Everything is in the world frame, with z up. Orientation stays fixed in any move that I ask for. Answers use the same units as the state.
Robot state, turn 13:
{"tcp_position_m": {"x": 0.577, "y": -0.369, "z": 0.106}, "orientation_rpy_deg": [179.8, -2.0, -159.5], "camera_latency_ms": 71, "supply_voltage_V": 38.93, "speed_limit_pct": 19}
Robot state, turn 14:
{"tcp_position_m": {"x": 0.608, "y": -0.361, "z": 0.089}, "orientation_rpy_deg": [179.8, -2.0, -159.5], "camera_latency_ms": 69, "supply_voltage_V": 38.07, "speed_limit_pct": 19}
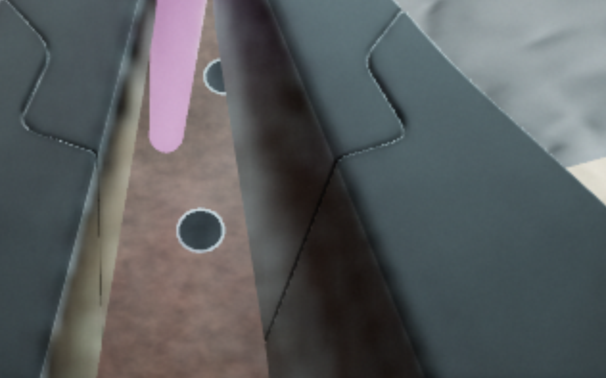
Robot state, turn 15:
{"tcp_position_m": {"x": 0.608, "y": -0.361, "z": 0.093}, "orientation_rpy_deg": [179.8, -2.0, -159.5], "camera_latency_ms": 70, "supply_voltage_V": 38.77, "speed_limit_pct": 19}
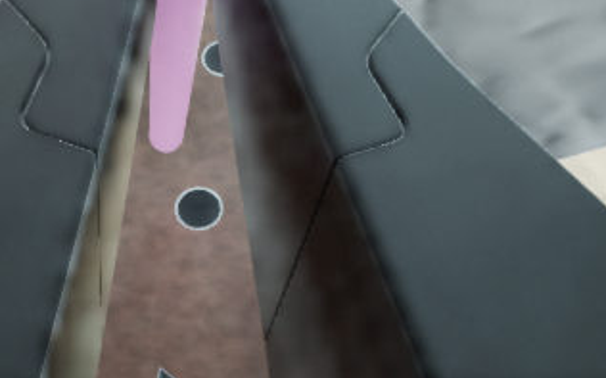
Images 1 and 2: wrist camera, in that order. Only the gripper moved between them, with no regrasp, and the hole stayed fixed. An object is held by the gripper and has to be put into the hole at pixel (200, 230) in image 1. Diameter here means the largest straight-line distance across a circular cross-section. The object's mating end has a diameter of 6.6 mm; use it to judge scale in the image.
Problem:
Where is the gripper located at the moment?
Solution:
{"x": 0.608, "y": -0.361, "z": 0.093}
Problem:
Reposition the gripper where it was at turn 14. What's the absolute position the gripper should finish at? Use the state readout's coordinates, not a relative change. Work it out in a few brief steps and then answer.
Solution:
Now at {"x": 0.608, "y": -0.361, "z": 0.093}
Move by {"x": 0.000, "y": 0.000, "z": -0.004}
x: 0.608 + 0.000 = 0.608
y: -0.361 + 0.000 = -0.361
z: 0.093 - 0.004 = 0.089
Final answer: {"x": 0.608, "y": -0.361, "z": 0.089}
